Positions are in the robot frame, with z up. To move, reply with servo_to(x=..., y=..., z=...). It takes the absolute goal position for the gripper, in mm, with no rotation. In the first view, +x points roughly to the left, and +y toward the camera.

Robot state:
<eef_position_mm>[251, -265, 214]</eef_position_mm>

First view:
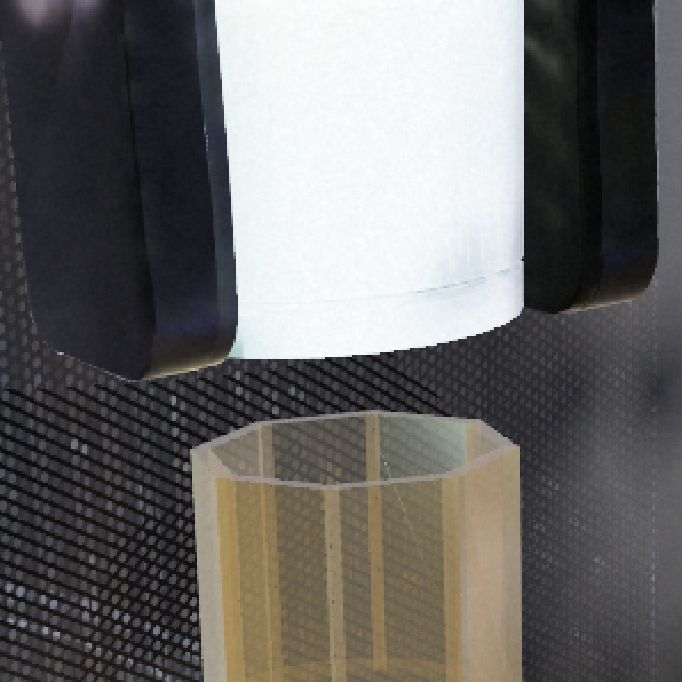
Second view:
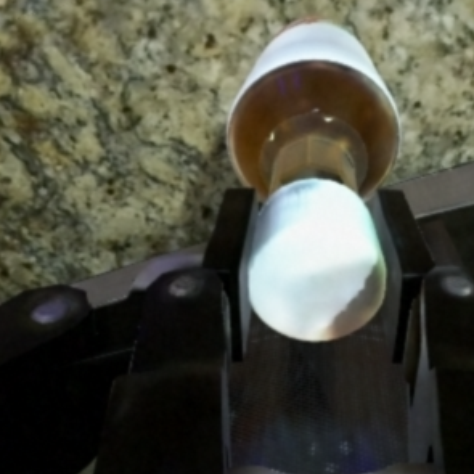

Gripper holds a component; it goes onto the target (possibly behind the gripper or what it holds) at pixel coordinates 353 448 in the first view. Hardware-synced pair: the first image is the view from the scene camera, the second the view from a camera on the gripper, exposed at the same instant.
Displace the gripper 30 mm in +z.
servo_to(x=251, y=-265, z=244)
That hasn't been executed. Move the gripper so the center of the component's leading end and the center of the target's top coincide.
servo_to(x=249, y=-262, z=204)
